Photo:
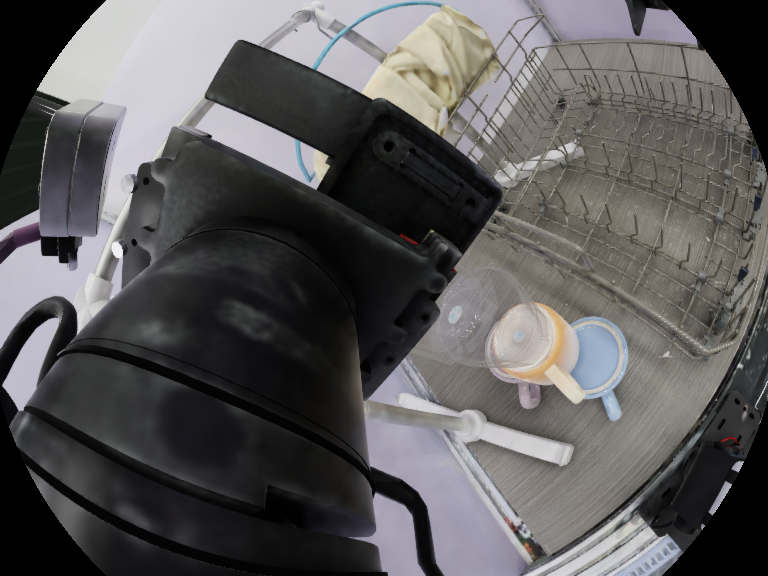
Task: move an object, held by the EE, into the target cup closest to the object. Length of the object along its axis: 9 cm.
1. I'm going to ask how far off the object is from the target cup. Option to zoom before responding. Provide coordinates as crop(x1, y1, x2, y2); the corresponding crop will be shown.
crop(380, 240, 590, 450)
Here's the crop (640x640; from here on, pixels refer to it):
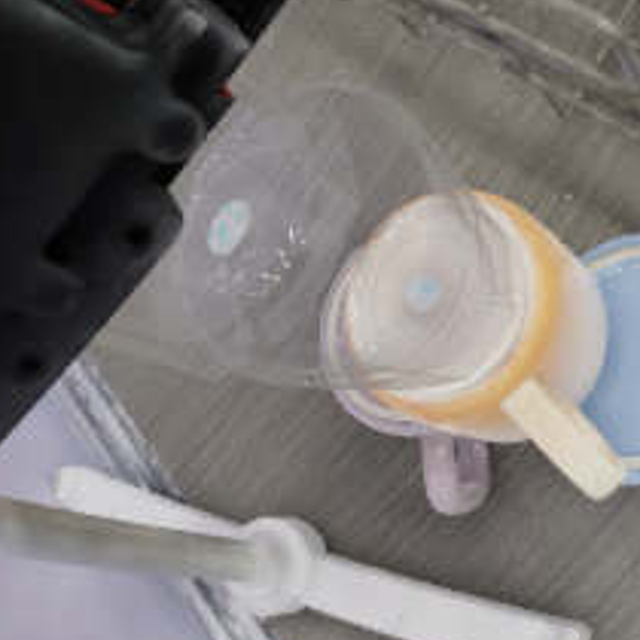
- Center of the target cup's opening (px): (297, 226)
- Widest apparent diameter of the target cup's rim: 290 px
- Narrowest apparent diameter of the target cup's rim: 230 px
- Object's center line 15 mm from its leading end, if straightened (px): (206, 218)

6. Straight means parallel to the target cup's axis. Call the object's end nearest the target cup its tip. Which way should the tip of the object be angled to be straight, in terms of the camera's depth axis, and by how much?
Away from the camera, 15°

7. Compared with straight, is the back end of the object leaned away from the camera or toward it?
Away from the camera
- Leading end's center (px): (246, 237)
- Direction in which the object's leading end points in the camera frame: [0.83, 0.45, 0.32]

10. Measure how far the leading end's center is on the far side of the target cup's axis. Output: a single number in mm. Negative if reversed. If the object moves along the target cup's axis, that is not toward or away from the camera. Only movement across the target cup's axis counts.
-12.6

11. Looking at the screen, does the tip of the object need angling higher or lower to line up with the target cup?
Higher
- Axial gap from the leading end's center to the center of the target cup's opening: 32.6 mm
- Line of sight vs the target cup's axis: 36°
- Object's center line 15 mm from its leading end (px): (198, 209)
